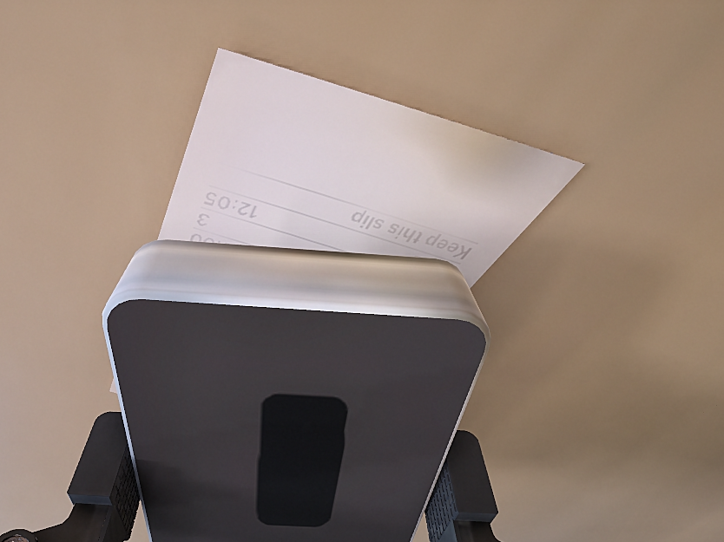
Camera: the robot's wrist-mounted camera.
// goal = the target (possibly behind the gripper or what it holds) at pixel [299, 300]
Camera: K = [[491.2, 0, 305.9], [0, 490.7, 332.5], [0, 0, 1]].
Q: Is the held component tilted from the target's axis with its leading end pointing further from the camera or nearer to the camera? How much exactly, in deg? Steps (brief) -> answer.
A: If it were straight, the held component would be seen about 50° from end-on
It's seen about 48° from end-on
Its tail end leans 50 - 48 = 2° nearer to the camera, so its leading end points further from the camera
So: further, 2°
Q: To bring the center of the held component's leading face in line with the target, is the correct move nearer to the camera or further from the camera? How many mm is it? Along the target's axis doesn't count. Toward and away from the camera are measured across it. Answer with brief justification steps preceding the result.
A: Leading end at (288, 422), target at (299, 300)
Gap along the axis ≈ 38.6 mm
Pushed straight on, it lands at (296, 316)
Its miss has a component of 16.8 px further from the camera
Scale that way ≈ 2.82 px/mm
Offset = 16.8 / 2.82 = 6.0 mm
So: nearer, 6.0 mm
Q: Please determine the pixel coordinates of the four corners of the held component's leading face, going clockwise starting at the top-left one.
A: (127, 234), (473, 258), (383, 533), (172, 524)
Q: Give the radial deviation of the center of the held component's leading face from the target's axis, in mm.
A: 6.0 mm
